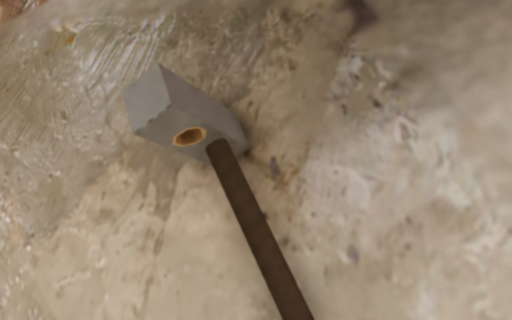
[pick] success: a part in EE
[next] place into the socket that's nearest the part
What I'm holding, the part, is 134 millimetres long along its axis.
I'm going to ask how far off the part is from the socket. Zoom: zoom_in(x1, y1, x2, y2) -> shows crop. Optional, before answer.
zoom_in(140, 70, 280, 210)
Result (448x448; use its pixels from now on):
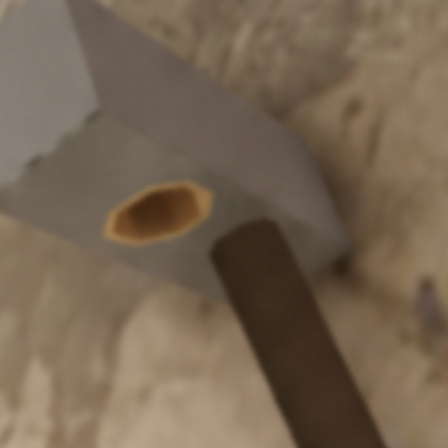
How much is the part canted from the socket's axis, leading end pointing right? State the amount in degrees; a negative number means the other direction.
-5
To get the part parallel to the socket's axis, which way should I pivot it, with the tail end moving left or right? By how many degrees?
5° left
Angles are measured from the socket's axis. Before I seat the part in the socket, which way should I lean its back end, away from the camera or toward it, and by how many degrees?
Toward the camera, by 8 degrees.
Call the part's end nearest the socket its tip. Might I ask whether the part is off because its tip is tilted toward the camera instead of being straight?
Yes
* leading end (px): (243, 237)
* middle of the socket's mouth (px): (158, 215)
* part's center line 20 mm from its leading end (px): (295, 348)
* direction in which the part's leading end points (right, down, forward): [-0.43, -0.85, 0.31]
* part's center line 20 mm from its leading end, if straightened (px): (283, 346)
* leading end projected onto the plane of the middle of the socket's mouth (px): (225, 191)
